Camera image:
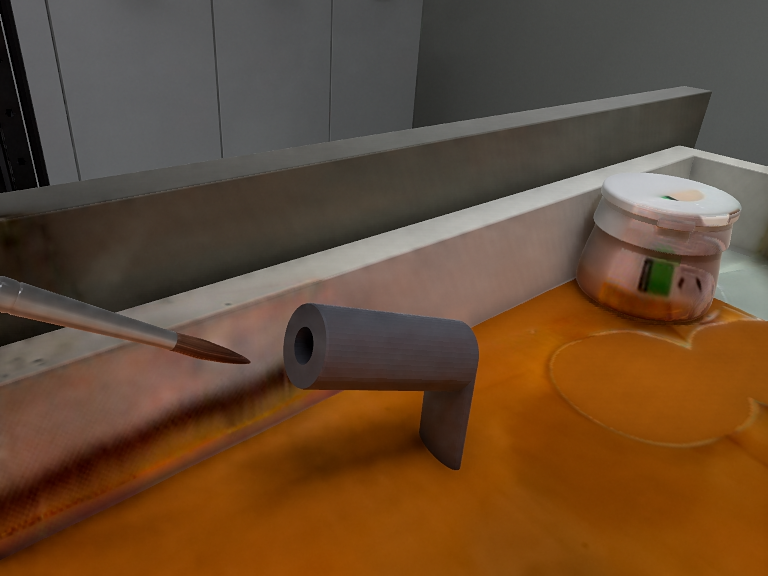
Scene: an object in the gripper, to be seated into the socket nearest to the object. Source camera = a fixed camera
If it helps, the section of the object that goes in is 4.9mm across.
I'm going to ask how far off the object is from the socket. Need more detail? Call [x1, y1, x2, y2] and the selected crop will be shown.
[110, 210, 390, 490]
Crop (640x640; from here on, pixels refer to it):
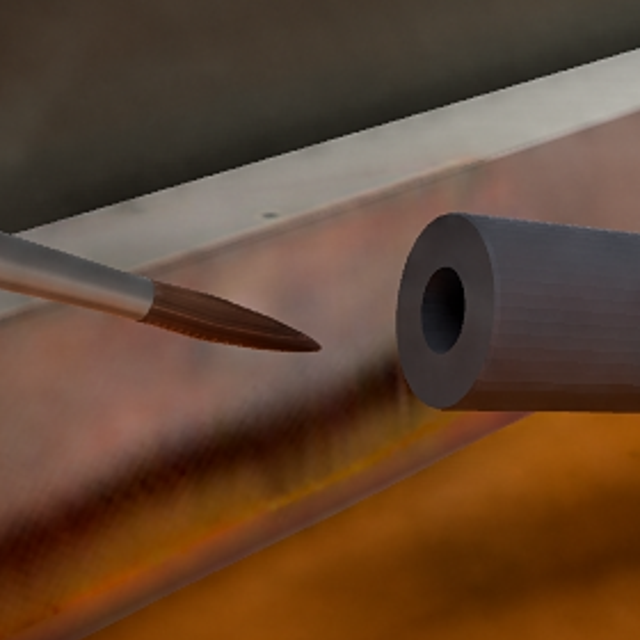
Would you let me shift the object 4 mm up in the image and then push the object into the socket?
No. Tilt the object's rear end 11° down in the image and 7° farther from the camera, pivoting on its leading end. Then make that move, and push it straight in.
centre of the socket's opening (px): (442, 310)
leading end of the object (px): (320, 348)
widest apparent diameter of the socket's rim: 87 px
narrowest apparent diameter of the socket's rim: 44 px
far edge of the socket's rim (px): (421, 309)
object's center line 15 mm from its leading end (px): (179, 310)
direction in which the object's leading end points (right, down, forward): [0.68, 0.31, 0.66]
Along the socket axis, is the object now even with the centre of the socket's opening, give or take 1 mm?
no
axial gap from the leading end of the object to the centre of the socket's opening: 13 mm
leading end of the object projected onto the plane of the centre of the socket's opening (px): (439, 353)
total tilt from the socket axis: 13°
